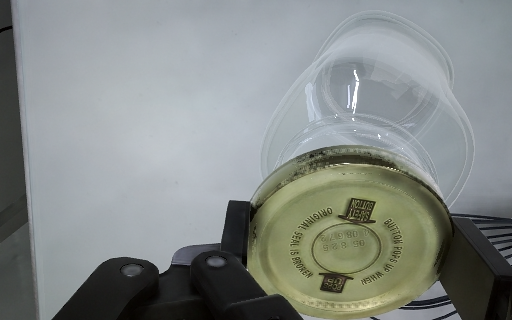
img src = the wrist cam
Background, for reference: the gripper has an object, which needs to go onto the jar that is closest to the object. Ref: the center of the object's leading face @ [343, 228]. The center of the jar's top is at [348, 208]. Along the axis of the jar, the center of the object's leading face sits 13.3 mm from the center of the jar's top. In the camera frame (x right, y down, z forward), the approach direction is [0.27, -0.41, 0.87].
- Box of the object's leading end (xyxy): [244, 143, 445, 297]
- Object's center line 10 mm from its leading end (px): [346, 249]
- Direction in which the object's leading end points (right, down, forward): [0.04, -0.55, 0.84]
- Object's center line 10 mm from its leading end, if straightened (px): [339, 245]

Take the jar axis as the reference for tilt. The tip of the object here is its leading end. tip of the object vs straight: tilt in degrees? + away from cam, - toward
-7°

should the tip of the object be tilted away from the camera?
yes
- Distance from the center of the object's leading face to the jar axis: 0 mm
